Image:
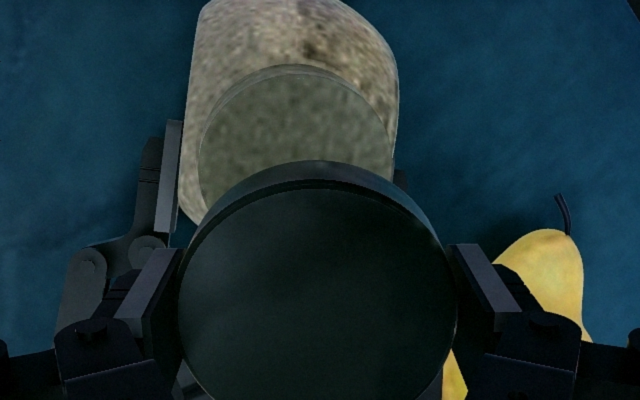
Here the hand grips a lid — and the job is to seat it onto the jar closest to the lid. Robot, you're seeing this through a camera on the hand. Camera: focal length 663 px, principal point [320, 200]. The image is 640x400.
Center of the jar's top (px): [297, 172]
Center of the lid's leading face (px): [315, 283]
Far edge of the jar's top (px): [319, 257]
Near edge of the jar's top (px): [271, 76]
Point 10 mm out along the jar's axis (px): [300, 184]
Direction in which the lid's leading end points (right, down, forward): [-0.01, -0.31, 0.95]
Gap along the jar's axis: 37.1 mm
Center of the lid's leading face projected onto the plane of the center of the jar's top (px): [299, 220]
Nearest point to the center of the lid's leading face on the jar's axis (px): [312, 226]

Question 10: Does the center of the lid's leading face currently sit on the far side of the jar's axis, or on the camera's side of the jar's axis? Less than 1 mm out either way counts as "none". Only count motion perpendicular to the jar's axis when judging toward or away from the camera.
Far side

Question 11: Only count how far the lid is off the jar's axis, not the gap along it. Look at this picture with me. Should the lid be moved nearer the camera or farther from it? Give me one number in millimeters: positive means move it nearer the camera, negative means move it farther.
+14.3 mm

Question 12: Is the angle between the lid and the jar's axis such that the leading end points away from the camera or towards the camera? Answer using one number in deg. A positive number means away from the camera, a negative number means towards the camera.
5

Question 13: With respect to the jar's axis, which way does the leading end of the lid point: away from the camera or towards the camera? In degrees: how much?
Away, 5°

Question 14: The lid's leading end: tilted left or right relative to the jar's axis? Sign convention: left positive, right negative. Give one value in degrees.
-6

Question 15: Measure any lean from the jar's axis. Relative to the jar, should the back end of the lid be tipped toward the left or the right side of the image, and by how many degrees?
Toward the right side, 6 degrees
